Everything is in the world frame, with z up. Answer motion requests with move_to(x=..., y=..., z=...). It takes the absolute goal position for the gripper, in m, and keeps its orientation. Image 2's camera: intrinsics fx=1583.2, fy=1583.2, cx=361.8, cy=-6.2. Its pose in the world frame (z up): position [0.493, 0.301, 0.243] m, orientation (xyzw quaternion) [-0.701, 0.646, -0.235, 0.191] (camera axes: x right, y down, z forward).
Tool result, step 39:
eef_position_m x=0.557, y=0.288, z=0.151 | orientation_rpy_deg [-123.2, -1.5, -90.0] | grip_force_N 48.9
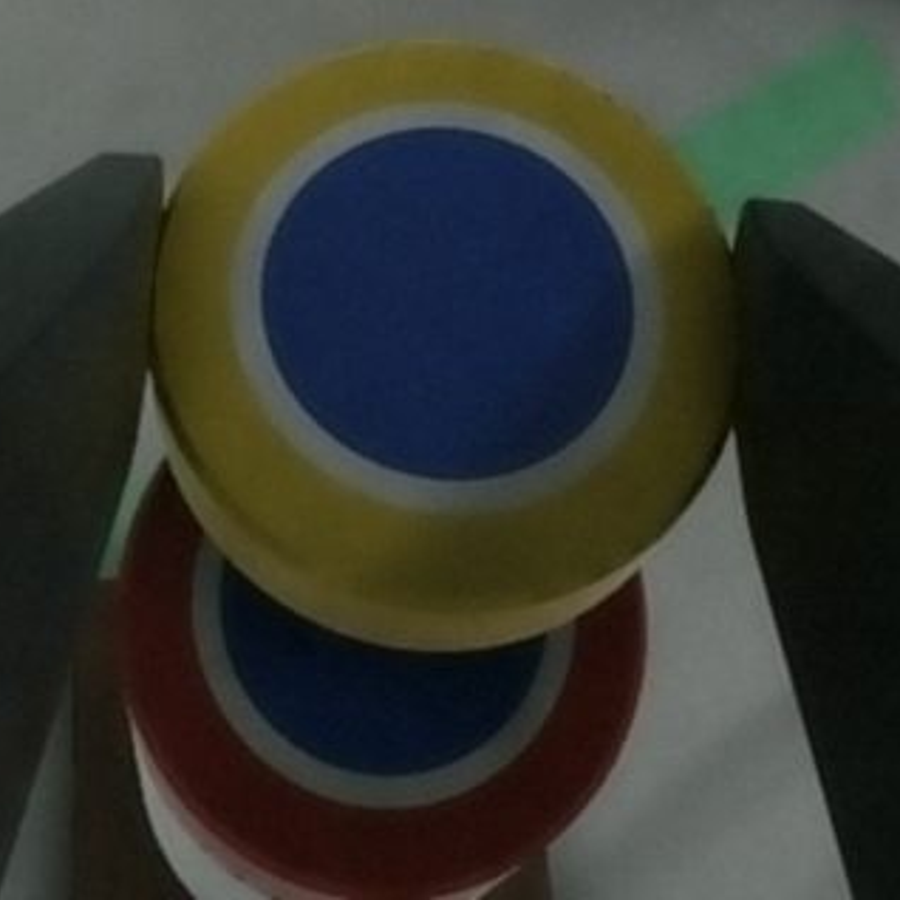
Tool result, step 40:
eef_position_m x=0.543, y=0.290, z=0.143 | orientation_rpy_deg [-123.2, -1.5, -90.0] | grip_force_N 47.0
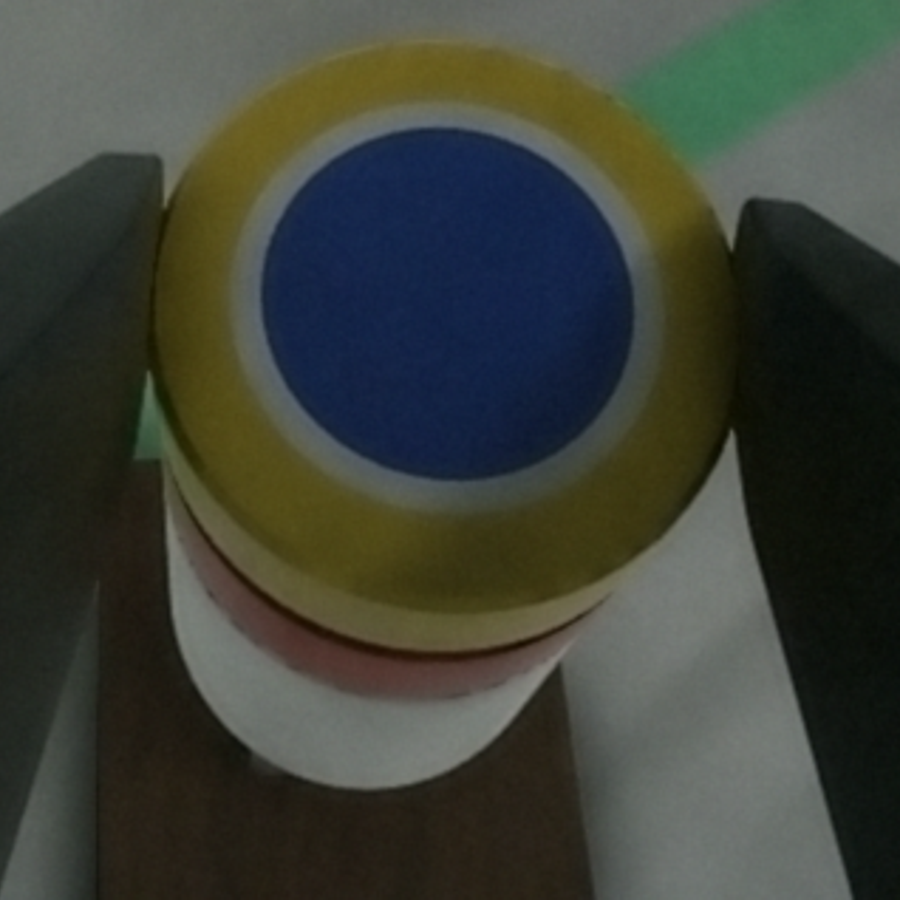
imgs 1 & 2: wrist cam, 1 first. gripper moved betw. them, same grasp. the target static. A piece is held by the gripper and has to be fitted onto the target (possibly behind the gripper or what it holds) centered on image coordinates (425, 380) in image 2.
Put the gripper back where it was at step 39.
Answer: move_to(x=0.557, y=0.288, z=0.151)
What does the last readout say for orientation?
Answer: [-123.2, -1.5, -90.0]
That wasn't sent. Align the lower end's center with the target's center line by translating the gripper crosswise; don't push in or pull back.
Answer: move_to(x=0.543, y=0.290, z=0.143)
